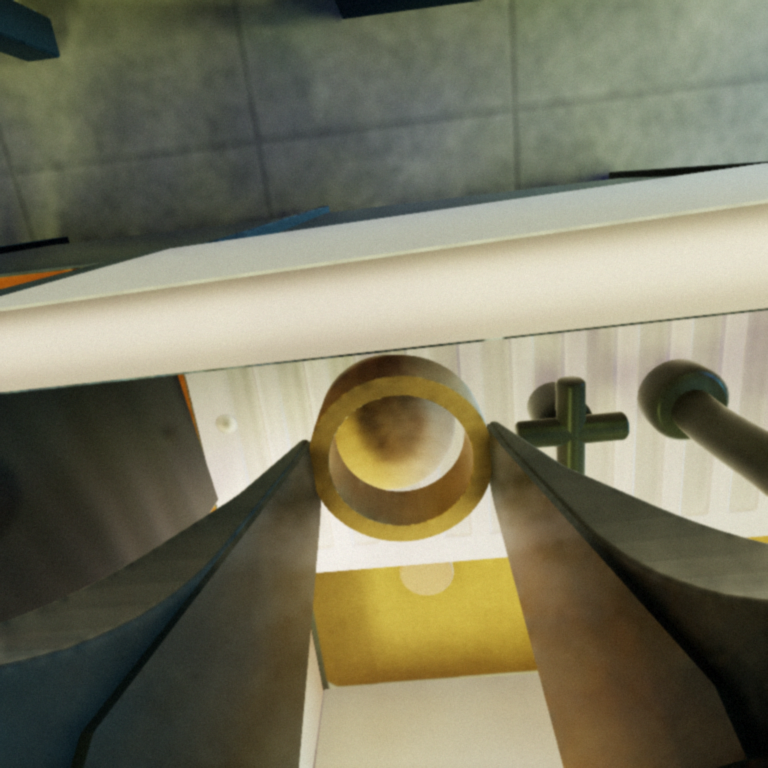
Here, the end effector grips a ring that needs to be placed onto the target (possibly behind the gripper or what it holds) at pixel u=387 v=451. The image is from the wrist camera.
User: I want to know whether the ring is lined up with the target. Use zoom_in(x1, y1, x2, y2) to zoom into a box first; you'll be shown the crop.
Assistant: zoom_in(300, 290, 530, 520)
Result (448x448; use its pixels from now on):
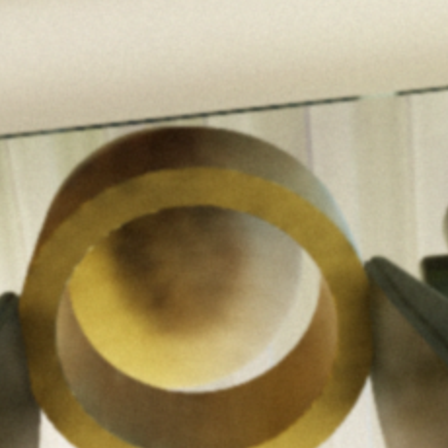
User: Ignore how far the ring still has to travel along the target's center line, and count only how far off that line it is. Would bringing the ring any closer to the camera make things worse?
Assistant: Yes
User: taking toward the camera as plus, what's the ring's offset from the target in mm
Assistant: +9.5 mm
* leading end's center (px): (194, 281)
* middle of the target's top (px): (169, 314)
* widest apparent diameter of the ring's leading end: 323 px
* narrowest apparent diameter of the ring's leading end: 294 px
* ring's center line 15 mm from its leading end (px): (196, 335)
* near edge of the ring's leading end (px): (194, 125)
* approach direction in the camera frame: [0.01, -0.33, 0.94]
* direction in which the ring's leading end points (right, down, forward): [0.01, -0.33, 0.94]
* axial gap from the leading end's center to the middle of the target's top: 9.8 mm
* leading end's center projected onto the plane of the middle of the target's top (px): (193, 251)
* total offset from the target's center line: 10.0 mm
